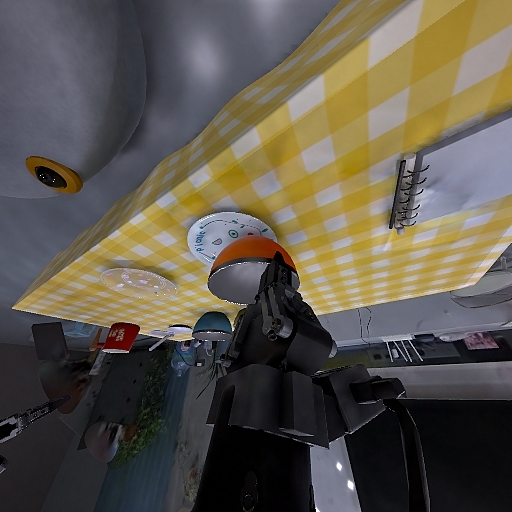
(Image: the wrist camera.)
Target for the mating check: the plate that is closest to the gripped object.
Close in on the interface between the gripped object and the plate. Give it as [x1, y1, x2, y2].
[130, 170, 370, 410]
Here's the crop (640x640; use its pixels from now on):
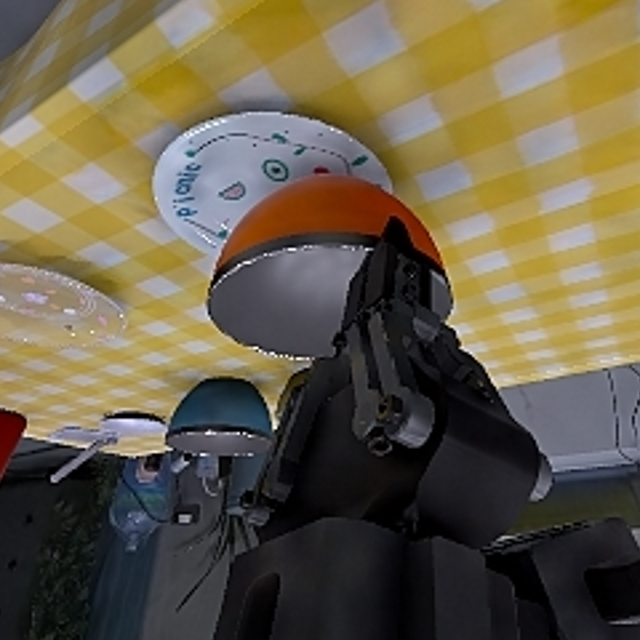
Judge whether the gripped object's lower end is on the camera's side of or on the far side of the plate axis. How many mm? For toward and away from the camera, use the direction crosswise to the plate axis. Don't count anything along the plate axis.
Hard to tell from this view: somewhere between 11.0 mm to the camera's side and 0.0 mm. I'd look again from closer, or from another side.
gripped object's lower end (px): (329, 212)
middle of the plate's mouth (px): (275, 209)
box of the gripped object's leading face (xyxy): [271, 171, 387, 245]
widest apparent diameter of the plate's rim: 214 px
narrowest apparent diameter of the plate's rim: 138 px
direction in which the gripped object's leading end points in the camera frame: [-0.02, -0.79, 0.61]
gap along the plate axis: 3.3 mm
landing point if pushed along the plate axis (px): (329, 208)
